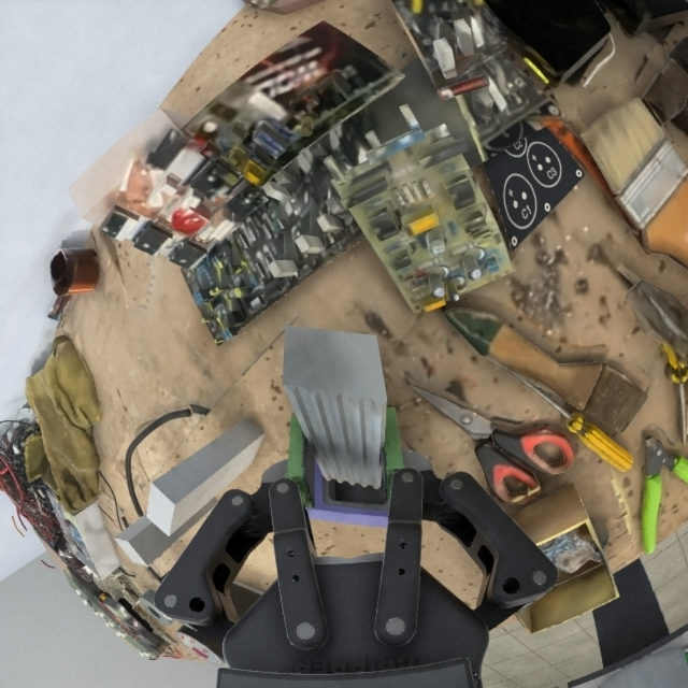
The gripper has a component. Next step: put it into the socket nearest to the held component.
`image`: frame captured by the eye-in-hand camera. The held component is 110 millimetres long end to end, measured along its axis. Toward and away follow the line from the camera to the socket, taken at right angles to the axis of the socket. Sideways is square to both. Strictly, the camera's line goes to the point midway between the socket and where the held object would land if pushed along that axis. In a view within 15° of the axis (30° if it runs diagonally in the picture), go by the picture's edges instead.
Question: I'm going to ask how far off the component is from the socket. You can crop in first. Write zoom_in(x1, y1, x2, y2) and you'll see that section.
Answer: zoom_in(110, 270, 440, 600)
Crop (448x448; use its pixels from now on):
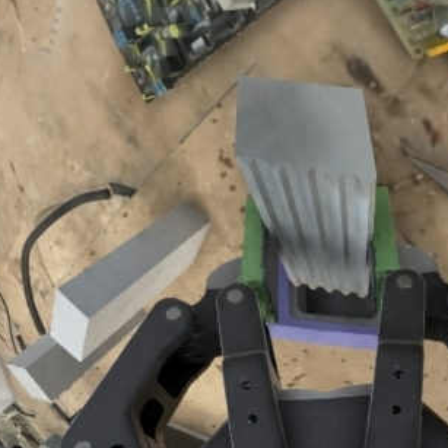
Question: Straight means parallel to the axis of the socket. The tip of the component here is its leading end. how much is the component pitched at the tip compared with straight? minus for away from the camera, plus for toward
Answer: -15°
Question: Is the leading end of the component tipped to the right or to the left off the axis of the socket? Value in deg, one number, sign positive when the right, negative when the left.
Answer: -6
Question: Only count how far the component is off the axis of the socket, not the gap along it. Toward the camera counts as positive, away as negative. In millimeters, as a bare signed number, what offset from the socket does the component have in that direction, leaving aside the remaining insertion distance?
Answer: -9
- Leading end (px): (325, 262)
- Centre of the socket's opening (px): (332, 287)
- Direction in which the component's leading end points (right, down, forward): [0.08, 0.62, 0.78]
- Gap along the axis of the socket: 7 mm
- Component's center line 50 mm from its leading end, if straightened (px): (291, 200)
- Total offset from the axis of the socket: 10 mm
